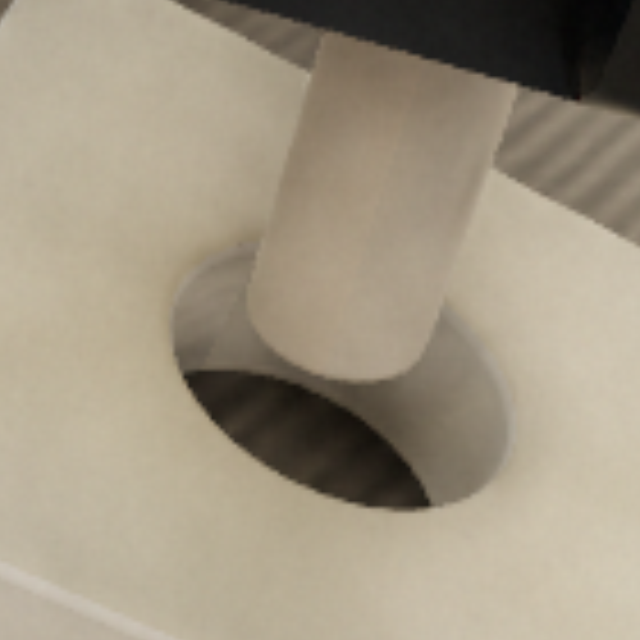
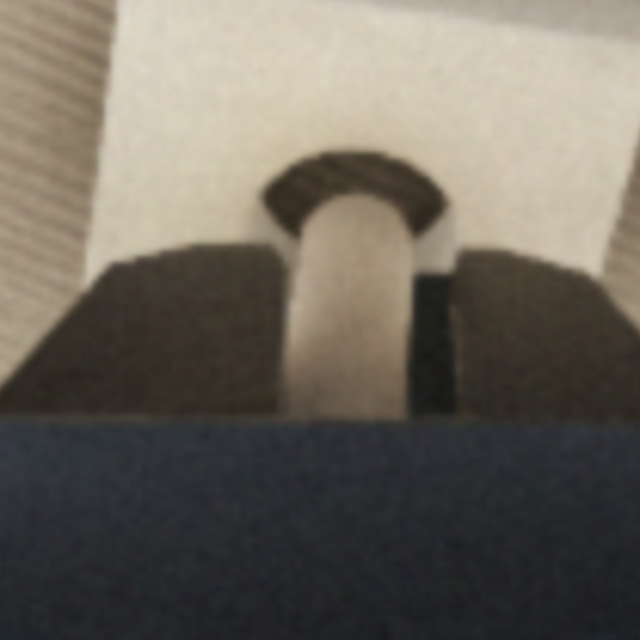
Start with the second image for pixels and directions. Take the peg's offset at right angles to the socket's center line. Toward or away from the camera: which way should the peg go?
Away from the camera

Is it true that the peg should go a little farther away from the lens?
Yes

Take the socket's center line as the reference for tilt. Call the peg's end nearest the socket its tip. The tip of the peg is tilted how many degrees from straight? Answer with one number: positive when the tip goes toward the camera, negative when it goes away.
-8°

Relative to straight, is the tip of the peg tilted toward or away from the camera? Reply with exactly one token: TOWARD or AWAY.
AWAY
